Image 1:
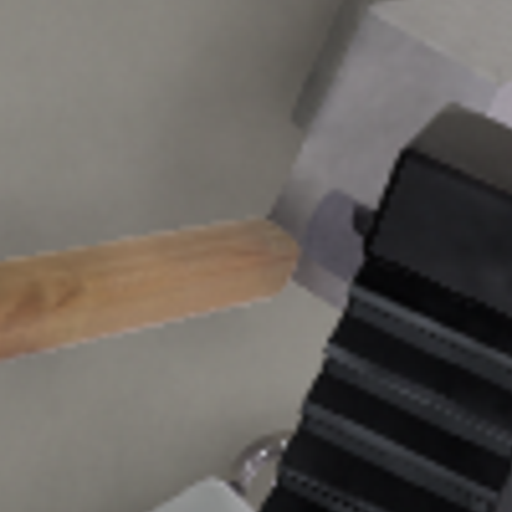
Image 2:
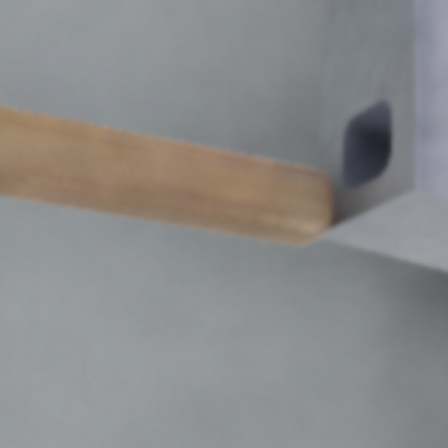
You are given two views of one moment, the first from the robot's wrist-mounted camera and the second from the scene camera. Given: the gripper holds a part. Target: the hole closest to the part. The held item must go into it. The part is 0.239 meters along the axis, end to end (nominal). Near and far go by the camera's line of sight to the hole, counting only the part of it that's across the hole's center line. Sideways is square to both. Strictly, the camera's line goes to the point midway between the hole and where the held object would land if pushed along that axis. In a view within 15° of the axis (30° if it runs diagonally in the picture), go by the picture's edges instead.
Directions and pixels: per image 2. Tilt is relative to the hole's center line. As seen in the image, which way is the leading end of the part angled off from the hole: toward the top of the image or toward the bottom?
top
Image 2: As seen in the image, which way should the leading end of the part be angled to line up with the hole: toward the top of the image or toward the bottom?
bottom
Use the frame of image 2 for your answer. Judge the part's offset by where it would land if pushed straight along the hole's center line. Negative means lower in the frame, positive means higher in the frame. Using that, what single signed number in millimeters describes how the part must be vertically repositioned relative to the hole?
+8 mm
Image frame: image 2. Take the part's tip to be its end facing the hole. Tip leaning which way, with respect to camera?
Toward the camera.
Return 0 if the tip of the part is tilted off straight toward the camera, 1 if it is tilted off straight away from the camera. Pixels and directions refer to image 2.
0
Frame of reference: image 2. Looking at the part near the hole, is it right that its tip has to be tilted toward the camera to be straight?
No
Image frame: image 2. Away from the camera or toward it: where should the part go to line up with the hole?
Toward it
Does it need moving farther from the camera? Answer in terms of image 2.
No.
